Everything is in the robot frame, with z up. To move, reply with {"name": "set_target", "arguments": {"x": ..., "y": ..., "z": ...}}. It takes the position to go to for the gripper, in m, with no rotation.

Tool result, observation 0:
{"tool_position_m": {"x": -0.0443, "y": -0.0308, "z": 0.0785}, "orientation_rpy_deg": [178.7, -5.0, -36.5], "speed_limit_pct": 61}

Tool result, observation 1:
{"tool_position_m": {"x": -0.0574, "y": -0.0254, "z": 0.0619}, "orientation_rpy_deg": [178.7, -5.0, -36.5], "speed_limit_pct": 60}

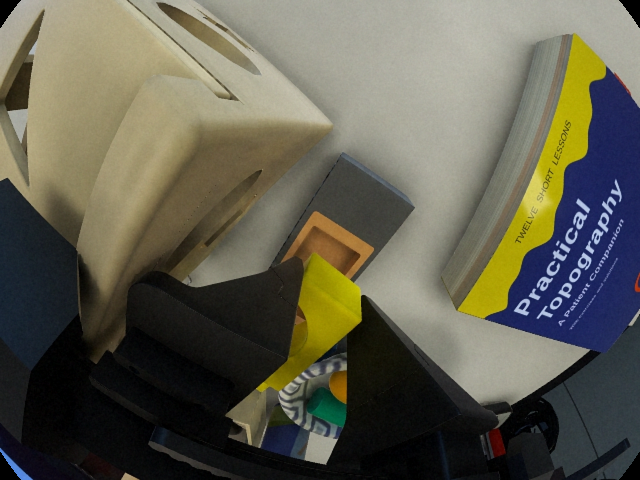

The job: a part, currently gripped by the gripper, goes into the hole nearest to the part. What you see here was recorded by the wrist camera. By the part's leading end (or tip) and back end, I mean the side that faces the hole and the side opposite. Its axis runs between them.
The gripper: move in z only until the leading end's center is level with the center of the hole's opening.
{"name": "set_target", "arguments": {"x": -0.0574, "y": -0.0254, "z": 0.0310}}
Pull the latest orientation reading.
[178.7, -5.0, -36.5]
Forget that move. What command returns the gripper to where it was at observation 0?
{"name": "set_target", "arguments": {"x": -0.0443, "y": -0.0308, "z": 0.0785}}
